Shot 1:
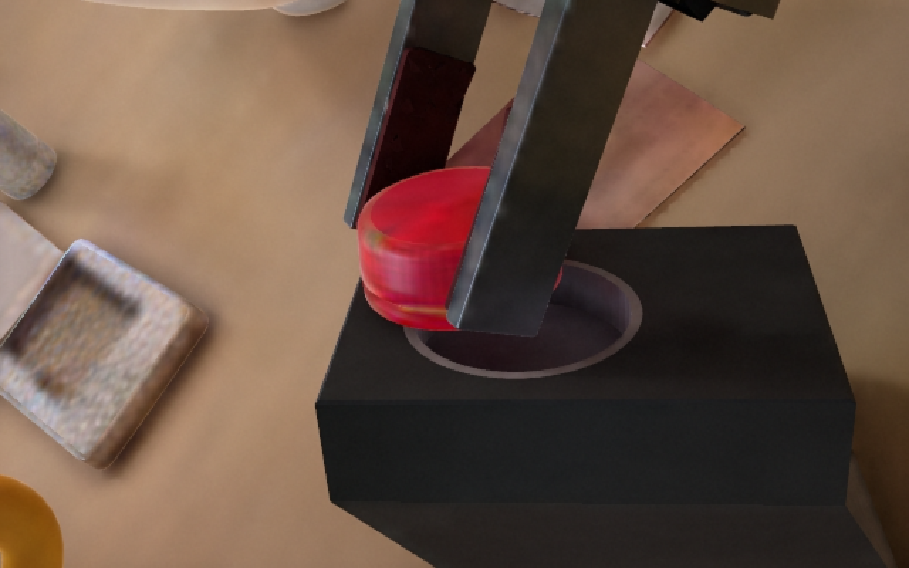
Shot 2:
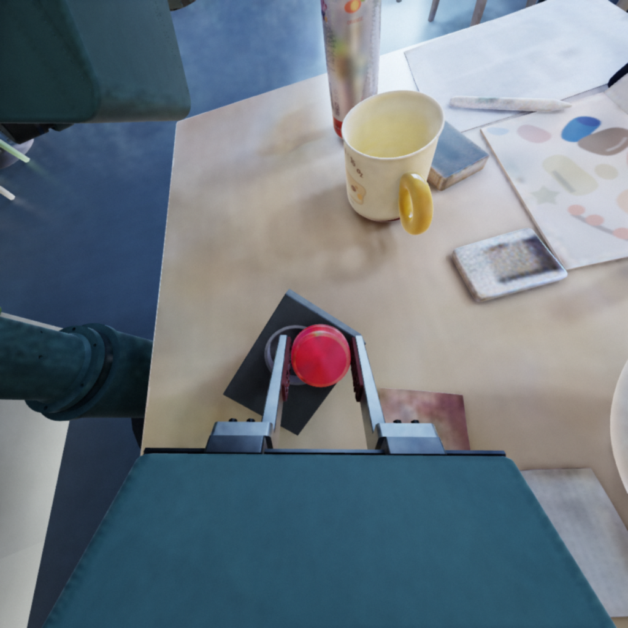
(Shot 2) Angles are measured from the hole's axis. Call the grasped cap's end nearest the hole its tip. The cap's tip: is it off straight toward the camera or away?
Away, by 2.9°.
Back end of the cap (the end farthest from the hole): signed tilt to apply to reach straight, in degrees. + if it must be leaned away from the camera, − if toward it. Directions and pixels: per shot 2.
2.9°
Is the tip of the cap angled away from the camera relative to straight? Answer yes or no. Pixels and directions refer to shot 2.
yes
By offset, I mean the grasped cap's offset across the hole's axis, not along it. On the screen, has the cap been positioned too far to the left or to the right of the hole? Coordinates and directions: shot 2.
It has been positioned too far to the right.
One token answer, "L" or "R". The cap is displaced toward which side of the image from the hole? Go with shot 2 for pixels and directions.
R
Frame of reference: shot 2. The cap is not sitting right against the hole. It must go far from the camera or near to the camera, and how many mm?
Far from the camera, by 5 mm.
